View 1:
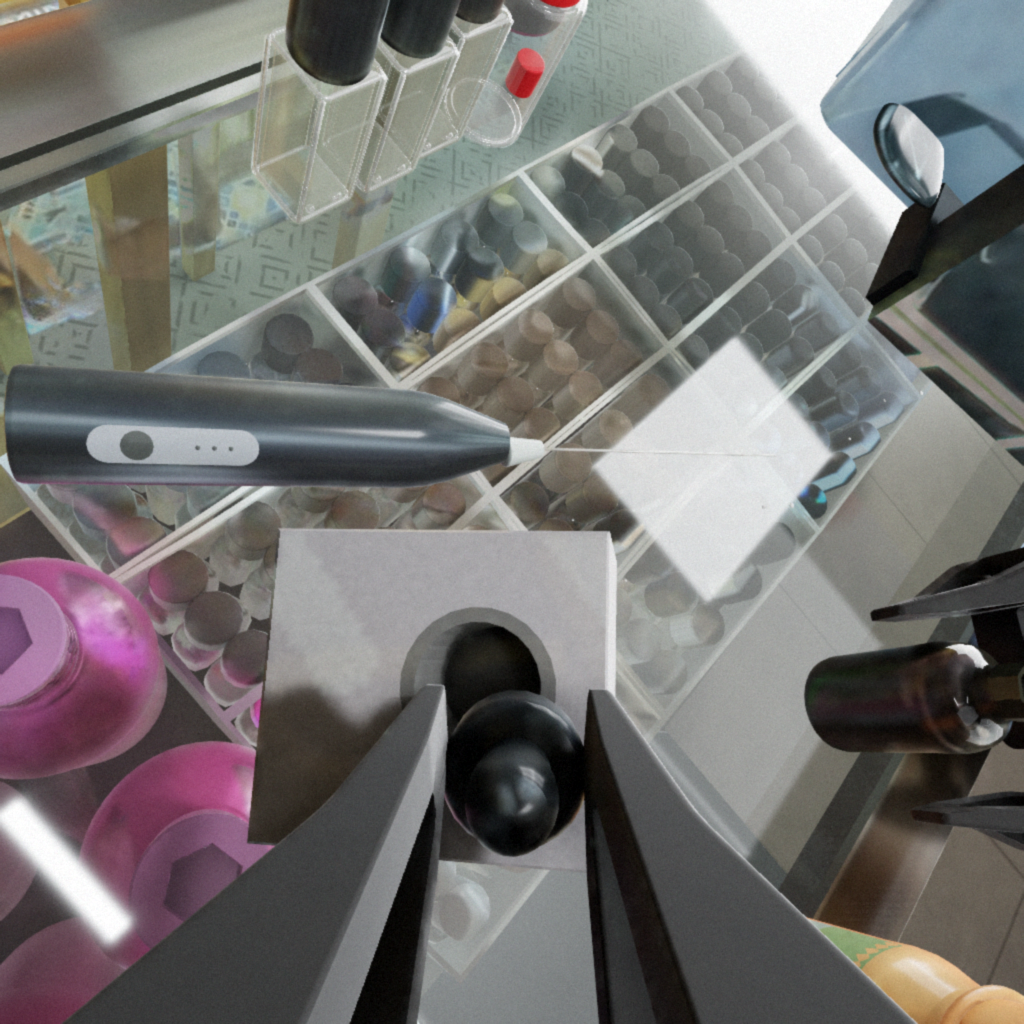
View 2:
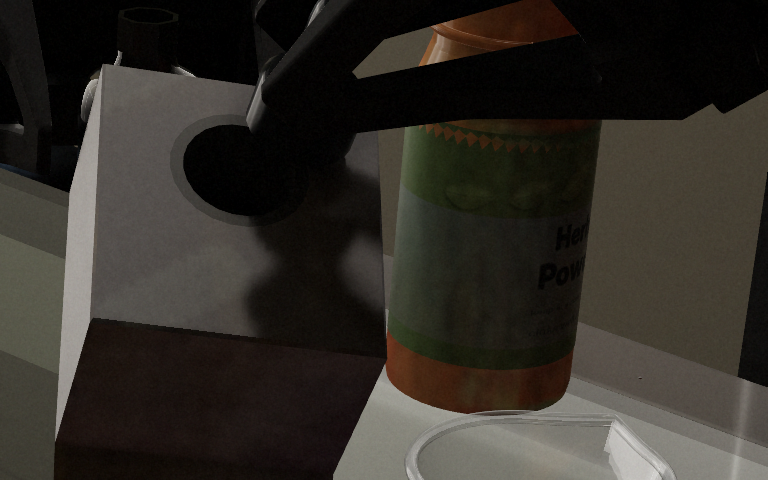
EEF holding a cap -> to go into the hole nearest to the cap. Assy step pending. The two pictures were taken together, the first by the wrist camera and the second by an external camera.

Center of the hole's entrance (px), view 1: [476, 687]
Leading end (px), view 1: [515, 757]
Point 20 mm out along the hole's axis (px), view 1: [447, 692]
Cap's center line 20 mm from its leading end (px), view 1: [513, 787]
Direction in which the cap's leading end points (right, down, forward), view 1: [0.02, 0.13, 0.99]
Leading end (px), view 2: [298, 130]
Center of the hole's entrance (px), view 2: [239, 169]
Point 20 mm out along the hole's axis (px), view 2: [261, 105]
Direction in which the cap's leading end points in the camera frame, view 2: [-0.31, 0.69, 0.66]
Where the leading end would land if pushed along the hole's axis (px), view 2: [292, 145]
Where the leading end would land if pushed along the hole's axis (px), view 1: [520, 754]
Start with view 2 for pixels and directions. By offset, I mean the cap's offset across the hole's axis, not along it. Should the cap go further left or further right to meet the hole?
left
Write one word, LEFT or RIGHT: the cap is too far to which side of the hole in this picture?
RIGHT
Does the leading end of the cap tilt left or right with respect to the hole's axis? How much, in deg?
1° left
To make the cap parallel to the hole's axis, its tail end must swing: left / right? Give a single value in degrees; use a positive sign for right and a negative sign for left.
-1
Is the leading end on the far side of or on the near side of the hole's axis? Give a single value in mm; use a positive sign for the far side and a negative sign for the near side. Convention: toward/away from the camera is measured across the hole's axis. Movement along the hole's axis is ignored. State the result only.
10.7
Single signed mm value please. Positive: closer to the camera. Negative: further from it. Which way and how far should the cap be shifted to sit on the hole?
10.7
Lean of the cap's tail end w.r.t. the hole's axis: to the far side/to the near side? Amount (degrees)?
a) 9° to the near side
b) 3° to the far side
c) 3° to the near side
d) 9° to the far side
d
